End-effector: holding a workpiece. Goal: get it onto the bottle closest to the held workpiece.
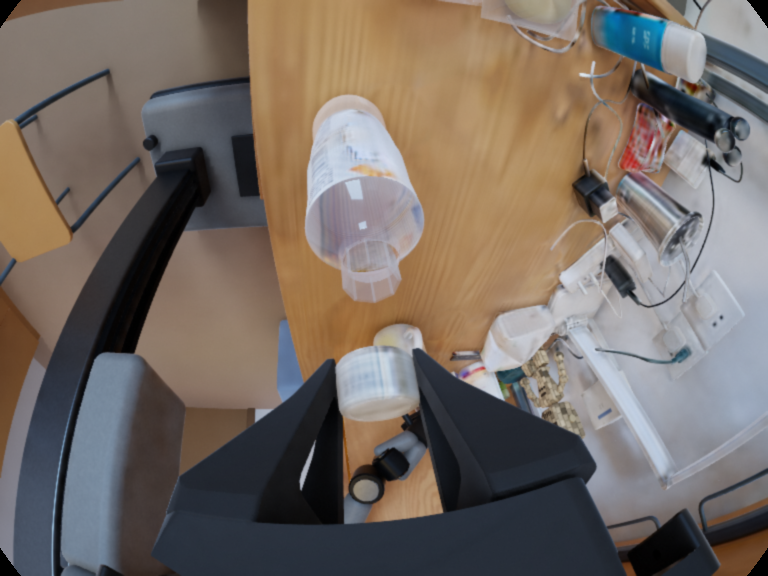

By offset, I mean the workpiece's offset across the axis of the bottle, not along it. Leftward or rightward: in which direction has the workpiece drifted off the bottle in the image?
Leftward
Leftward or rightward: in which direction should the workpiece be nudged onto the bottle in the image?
Rightward
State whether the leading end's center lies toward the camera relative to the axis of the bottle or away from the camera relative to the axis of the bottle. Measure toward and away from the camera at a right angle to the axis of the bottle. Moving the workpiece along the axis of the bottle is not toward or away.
Away
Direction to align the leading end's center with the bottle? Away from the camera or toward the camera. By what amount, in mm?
Toward, 11 mm
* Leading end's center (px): (373, 362)
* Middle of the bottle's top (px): (372, 284)
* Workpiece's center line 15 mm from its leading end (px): (379, 399)
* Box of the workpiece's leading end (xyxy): [338, 343, 409, 377]
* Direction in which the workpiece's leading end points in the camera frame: [-0.14, -0.75, 0.64]
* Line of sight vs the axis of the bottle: 47.5°
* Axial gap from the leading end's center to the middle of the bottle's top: 29 mm
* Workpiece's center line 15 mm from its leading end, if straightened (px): (379, 398)
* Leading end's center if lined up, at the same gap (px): (382, 345)
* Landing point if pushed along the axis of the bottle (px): (365, 303)
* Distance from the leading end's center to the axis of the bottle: 12 mm
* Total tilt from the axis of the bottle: 1.5°
